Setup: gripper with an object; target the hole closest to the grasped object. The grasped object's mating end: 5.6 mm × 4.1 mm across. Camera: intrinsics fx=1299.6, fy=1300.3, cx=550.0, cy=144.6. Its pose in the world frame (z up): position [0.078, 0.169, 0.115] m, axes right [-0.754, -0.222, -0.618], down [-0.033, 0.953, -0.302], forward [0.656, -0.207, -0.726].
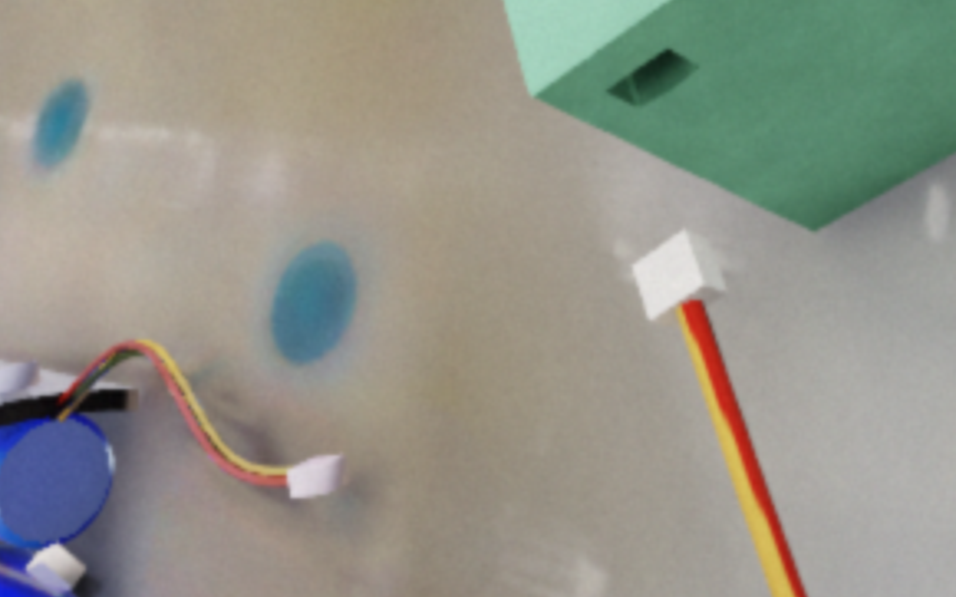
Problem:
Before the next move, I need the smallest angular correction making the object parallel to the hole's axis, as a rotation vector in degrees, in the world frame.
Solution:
[-6, -4, -2]
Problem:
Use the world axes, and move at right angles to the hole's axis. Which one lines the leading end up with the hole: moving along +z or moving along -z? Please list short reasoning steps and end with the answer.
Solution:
Move right ≈ 2.8 mm, along [-0.76, -0.49, -0.44]
Move farther from the camera ≈ -6.4 mm, along [0.37, 0.24, -0.90]
z: 2.8 × -0.44 + -6.4 × -0.9 = 4.5 mm
So: +z
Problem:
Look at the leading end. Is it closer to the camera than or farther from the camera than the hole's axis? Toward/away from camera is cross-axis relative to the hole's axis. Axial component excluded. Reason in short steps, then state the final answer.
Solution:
Leading end at [672, 251], hole at [654, 79]
Gap along the axis ≈ 11.7 mm
Pushed straight in, it lands at [633, 131]
Its miss has a component of 42.5 px farther from the camera
Scale that way ≈ 6.61 px/mm
Offset = 42.5 / 6.61 = 6.4 mm
So: farther
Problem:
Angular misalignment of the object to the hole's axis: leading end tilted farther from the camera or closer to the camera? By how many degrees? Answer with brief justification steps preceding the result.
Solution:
If it were straight, the object would be seen about 64° from end-on
It's seen about 57° from end-on
Its rear end leans 64 - 57 = 7° closer to the camera, so its leading end points farther from the camera
So: 7 degrees farther
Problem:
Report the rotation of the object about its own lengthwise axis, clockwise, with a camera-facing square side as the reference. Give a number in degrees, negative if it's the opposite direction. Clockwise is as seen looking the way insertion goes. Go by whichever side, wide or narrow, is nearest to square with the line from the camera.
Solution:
-33
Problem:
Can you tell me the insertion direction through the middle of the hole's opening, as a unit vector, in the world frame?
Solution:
[0.54, -0.84, 0.00]
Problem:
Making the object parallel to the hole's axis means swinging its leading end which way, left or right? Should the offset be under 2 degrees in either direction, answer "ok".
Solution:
ok
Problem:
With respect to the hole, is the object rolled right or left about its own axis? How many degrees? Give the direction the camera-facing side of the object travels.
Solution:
3 degrees left
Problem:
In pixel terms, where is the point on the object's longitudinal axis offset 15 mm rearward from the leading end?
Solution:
[719, 422]
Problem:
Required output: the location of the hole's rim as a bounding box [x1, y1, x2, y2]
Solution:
[606, 50, 697, 106]
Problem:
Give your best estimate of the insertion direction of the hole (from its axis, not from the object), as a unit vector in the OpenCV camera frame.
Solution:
[-0.22, -0.82, 0.53]
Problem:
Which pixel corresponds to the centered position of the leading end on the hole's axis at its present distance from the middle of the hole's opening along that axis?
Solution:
[695, 204]
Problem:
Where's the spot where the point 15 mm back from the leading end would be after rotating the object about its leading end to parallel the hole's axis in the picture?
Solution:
[728, 430]
